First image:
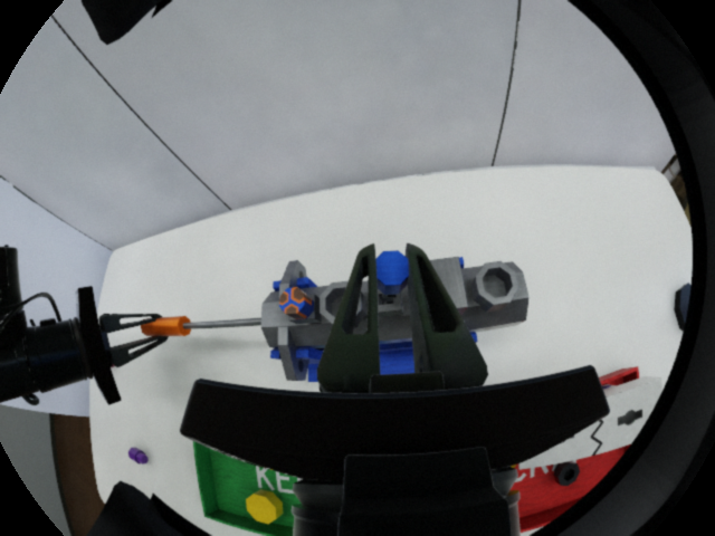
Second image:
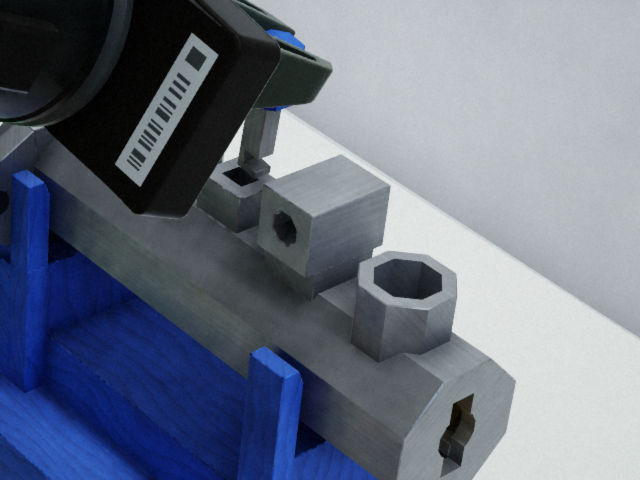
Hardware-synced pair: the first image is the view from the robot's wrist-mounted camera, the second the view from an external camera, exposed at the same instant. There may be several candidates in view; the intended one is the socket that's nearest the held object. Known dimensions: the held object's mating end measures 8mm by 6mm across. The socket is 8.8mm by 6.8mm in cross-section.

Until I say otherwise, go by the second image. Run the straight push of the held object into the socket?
No. Swing the held object's tail end 4° to the left and 7° further from the camera, pivoting on its lower end. Roll it 2° anticlockwise, as seen from its tail end. Shift the held object 3.4 mm to the left. Then slide it straight in.
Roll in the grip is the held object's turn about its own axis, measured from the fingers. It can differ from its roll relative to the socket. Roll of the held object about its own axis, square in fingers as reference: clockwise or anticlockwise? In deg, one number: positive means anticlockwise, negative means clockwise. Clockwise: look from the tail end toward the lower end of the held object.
1
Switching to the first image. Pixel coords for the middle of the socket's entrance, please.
(385, 298)
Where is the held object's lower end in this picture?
(389, 292)
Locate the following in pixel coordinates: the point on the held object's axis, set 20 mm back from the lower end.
(390, 282)
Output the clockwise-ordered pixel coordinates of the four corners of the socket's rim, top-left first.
(377, 294), (392, 292), (393, 303), (378, 305)
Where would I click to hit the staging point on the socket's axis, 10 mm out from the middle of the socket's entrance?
(383, 293)
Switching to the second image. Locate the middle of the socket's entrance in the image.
(240, 176)
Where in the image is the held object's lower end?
(253, 168)
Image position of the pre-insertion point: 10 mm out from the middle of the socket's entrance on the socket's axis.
(243, 146)
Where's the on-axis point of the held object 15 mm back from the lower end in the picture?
(260, 126)
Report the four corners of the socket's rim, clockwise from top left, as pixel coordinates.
(221, 173), (239, 166), (259, 180), (241, 186)
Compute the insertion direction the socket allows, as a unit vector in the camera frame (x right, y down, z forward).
[-0.10, 0.84, 0.54]
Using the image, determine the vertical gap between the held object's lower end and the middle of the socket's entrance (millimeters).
3.1
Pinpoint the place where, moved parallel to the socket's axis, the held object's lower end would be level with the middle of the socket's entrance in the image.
(252, 178)
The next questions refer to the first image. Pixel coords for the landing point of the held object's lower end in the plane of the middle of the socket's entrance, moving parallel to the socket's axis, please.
(389, 294)
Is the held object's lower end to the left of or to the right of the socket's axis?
Right
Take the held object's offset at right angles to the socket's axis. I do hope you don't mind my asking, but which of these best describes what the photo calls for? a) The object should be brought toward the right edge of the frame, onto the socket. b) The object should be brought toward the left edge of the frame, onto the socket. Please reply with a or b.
b
